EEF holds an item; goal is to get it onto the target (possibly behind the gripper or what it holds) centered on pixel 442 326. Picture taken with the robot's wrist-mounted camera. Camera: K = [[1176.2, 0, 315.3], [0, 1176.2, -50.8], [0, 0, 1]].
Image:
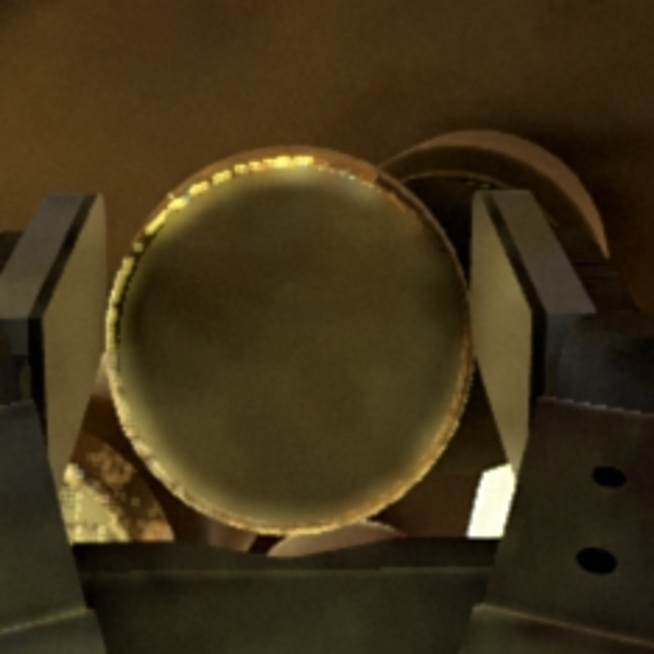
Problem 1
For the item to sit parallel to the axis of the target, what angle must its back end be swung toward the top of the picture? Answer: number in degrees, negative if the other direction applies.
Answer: -3

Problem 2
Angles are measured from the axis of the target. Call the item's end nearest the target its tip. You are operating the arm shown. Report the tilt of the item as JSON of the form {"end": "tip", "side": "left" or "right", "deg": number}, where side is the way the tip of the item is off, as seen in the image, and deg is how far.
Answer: {"end": "tip", "side": "left", "deg": 13}

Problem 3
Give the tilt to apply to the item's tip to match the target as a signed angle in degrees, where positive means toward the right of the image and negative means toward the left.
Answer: +13°

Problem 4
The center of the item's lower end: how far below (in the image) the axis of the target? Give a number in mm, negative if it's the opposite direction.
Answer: -1.8

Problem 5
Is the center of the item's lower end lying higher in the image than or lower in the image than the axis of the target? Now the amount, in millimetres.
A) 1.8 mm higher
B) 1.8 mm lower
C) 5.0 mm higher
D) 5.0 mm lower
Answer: A

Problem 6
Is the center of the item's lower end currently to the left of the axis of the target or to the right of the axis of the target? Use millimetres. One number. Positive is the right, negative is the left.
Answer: -19.9

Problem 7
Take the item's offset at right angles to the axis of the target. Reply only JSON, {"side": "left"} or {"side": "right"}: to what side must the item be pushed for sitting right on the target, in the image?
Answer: {"side": "right"}

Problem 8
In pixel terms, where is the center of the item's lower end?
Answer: (290, 327)

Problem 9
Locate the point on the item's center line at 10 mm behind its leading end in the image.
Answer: (290, 339)

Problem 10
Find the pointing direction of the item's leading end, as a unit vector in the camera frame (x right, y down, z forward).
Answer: [-0.01, 0.16, 0.99]

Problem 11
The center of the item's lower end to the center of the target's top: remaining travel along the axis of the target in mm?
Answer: Hard to tell when looking along the axis: probably 12 to 31 mm. A side view would settle it.

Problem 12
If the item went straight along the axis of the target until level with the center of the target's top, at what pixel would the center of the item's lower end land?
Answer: (312, 308)
